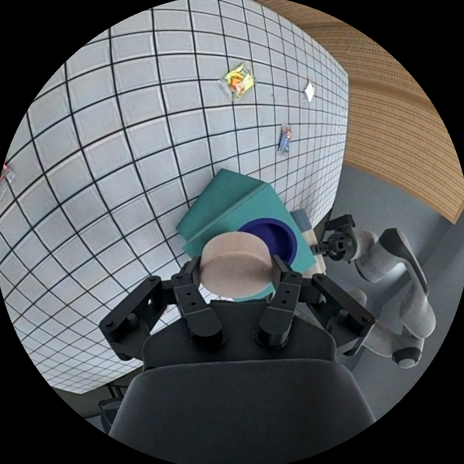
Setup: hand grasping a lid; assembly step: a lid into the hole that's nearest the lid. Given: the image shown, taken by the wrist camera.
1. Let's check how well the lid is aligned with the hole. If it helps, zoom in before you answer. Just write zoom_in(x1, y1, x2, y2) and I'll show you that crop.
zoom_in(90, 130, 310, 350)
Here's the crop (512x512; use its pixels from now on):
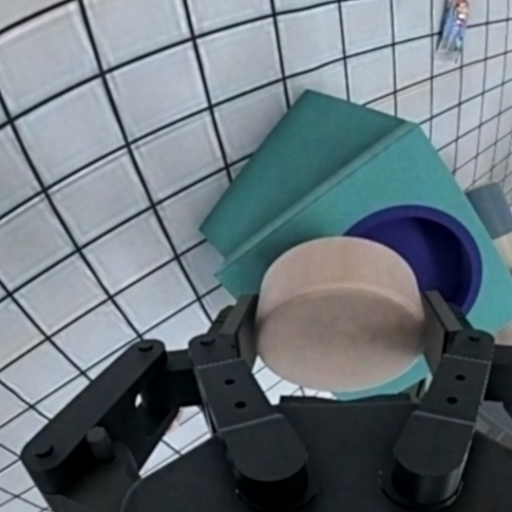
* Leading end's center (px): [339, 299]
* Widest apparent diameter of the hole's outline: 141 px
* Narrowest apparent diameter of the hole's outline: 123 px
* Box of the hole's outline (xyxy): [333, 216, 472, 342]
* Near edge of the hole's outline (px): [391, 218]
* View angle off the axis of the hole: 30°
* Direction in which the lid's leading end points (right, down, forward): [-0.01, -0.59, 0.80]
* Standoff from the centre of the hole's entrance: 21.0 mm
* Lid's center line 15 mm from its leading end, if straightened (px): [340, 318]
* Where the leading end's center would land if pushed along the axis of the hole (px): [337, 276]
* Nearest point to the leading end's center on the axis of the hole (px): [414, 307]
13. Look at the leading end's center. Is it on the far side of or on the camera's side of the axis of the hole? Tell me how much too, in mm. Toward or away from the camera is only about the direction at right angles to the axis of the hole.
12.9 mm to the camera's side
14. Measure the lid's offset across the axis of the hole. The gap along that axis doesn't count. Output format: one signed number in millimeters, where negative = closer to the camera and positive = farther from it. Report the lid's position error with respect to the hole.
-12.9
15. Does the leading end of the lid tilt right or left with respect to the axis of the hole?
Right
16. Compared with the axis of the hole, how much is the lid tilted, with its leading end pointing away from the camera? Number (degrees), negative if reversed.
-15
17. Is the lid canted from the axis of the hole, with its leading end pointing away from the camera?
No
